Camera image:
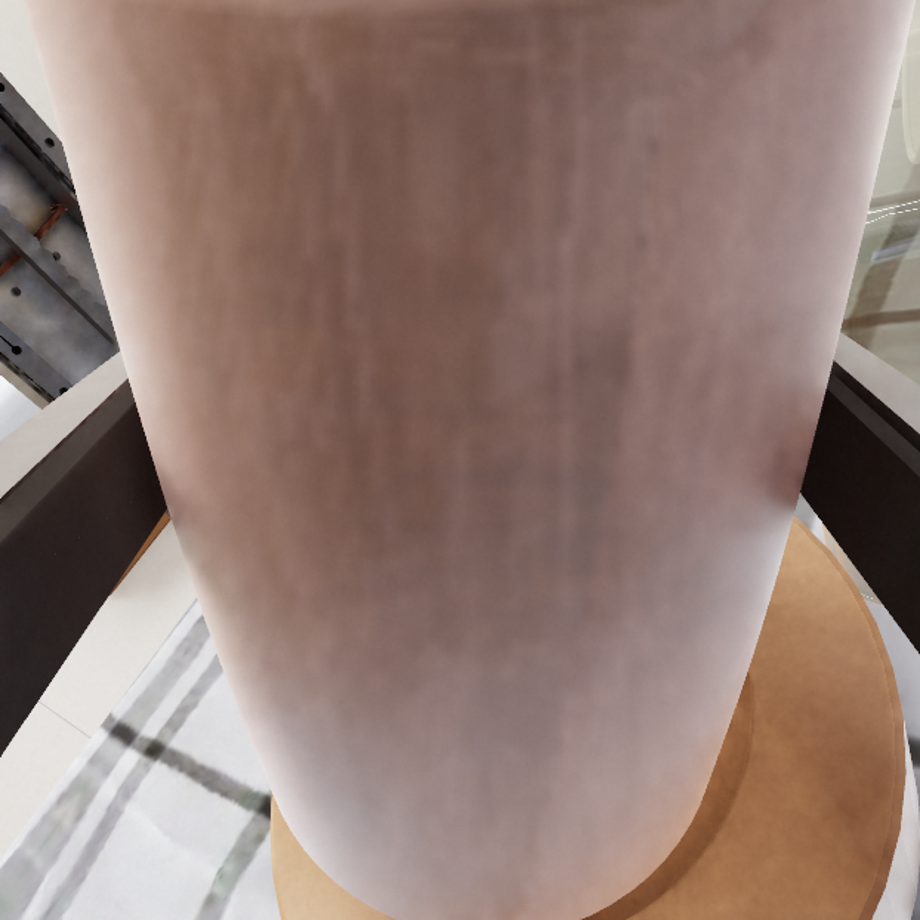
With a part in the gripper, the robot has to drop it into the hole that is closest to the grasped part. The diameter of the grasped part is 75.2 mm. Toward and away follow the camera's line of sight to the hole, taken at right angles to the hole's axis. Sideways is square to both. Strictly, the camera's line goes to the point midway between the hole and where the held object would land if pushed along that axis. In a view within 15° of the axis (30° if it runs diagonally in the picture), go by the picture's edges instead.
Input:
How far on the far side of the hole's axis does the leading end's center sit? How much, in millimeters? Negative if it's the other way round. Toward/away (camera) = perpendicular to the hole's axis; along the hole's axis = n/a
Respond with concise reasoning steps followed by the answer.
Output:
Leading end at (486, 678), hole at (534, 698)
Gap along the axis ≈ 19.1 mm
Pushed straight in, it lands at (531, 724)
Its miss has a component of 15.9 px nearer to the camera
Scale that way ≈ 4.64 px/mm
Offset = 15.9 / 4.64 = 3.4 mm
Answer: -3.4
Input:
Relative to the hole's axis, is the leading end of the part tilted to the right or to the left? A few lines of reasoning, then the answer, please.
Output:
Leading end at (486, 678)
50 mm back along its center line: (481, 471)
If it were straight, that would be at (316, 503)
The difference has a component of 138.2 px to the right
At about 8.03 px/mm, that's 138.2 / 8.03 = 17.2 mm
Its tail end leans asin(17.2 / 50) = 20° that way, so its leading end points to the left
Answer: left
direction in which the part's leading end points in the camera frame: [0.02, 0.73, 0.68]
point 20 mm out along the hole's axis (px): (489, 648)
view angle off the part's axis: 29°
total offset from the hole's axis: 5.1 mm
